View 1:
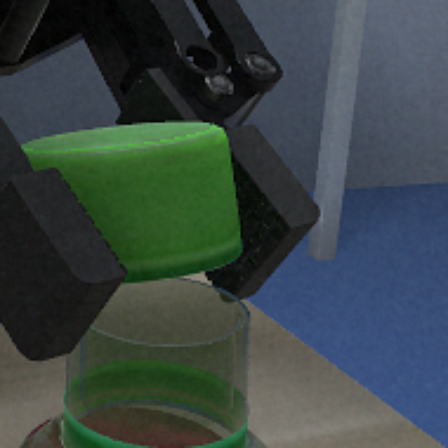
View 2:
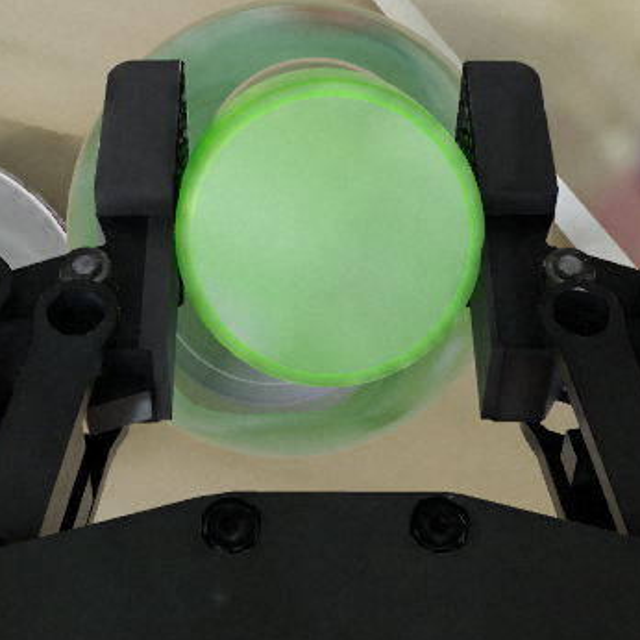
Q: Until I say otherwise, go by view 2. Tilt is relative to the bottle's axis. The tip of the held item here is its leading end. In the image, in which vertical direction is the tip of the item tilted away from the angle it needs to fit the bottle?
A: Up

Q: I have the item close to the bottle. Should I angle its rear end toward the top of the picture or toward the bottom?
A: Top

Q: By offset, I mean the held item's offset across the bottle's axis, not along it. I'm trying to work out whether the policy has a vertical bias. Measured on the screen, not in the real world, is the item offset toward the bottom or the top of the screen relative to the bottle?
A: Bottom

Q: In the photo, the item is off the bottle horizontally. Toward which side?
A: The right side

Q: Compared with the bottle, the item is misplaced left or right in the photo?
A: Right
